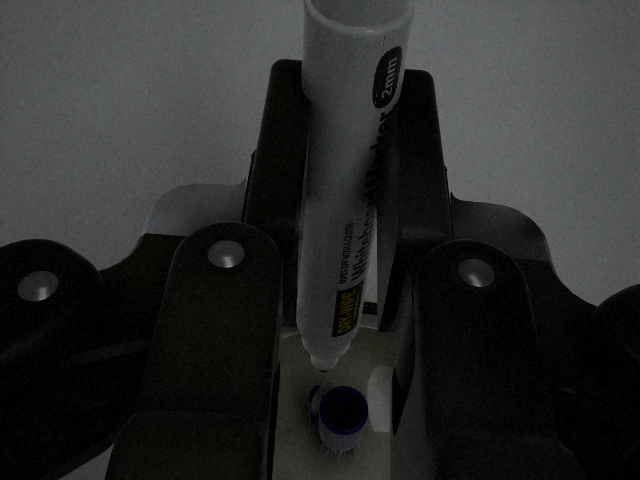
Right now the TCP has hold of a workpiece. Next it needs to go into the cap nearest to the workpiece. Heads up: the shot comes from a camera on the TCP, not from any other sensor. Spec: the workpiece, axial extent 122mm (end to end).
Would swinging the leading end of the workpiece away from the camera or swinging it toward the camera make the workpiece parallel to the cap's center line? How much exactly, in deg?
away, 4°
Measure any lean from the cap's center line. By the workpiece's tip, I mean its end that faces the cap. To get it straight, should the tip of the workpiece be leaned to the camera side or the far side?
Lean it 4° to the far side.
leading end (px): [323, 369]
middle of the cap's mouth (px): [343, 409]
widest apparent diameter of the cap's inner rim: 42 px
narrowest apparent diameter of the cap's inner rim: 40 px
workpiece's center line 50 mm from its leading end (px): [333, 270]
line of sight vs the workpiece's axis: 24°
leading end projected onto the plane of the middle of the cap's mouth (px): [320, 406]
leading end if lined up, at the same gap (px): [350, 373]
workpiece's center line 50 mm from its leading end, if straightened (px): [329, 285]
